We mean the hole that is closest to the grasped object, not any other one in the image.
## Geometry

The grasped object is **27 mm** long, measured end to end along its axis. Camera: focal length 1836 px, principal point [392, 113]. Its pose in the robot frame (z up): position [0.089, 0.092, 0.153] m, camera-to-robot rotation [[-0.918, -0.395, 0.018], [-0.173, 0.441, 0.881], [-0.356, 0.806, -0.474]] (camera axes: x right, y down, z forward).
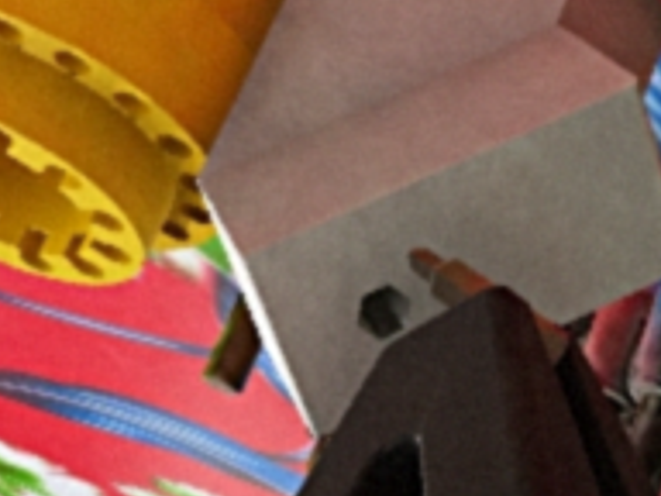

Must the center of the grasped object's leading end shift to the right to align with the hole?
no

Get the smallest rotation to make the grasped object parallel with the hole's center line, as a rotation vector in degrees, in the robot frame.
[-6, 4, 1]

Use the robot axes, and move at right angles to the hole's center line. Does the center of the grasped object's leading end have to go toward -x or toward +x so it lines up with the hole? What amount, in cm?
0.17 cm -x

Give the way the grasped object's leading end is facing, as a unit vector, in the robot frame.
[0.45, 0.76, -0.46]

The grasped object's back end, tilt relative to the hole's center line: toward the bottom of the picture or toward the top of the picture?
up

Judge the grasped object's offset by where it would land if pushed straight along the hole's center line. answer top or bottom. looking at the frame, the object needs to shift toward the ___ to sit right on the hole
bottom

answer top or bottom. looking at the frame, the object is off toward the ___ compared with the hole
top

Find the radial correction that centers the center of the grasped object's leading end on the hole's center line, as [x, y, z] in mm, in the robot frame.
[-1.7, 5.3, 5.5]

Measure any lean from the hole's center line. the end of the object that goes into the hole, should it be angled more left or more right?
right

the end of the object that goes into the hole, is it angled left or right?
left
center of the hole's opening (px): [384, 312]
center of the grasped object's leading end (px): [412, 254]
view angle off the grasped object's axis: 29°
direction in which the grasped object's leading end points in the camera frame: [-0.39, -0.21, 0.90]
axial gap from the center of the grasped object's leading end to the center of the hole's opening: 0.47 cm
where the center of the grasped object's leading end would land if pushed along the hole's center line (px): [397, 236]
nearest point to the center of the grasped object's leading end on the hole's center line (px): [398, 332]
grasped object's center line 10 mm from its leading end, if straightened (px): [446, 296]
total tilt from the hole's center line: 8°
